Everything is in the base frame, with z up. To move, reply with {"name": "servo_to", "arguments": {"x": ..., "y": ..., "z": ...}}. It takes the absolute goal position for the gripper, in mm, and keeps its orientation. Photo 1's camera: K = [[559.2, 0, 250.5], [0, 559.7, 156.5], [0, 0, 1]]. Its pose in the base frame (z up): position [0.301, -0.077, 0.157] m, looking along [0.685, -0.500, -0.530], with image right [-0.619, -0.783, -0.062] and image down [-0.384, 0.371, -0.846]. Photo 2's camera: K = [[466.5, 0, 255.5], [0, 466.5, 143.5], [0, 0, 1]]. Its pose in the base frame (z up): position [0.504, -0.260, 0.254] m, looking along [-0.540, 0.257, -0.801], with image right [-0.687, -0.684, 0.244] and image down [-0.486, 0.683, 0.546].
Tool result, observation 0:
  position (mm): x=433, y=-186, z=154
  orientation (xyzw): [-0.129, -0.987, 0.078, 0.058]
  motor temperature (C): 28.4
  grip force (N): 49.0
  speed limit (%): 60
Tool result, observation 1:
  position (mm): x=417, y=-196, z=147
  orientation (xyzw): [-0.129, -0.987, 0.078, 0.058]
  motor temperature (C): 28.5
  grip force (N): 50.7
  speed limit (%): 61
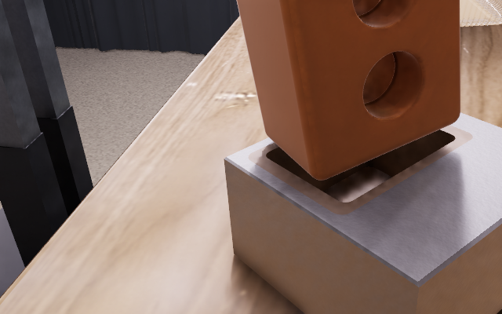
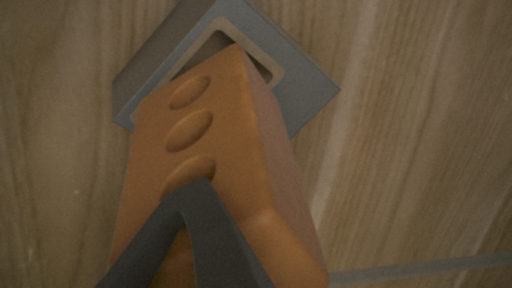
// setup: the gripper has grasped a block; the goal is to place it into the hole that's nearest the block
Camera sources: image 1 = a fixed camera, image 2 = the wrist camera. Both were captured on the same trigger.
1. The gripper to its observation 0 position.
{"name": "servo_to", "arguments": {"x": 433, "y": -186, "z": 154}}
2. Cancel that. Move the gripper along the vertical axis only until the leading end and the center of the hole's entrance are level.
{"name": "servo_to", "arguments": {"x": 417, "y": -196, "z": 141}}
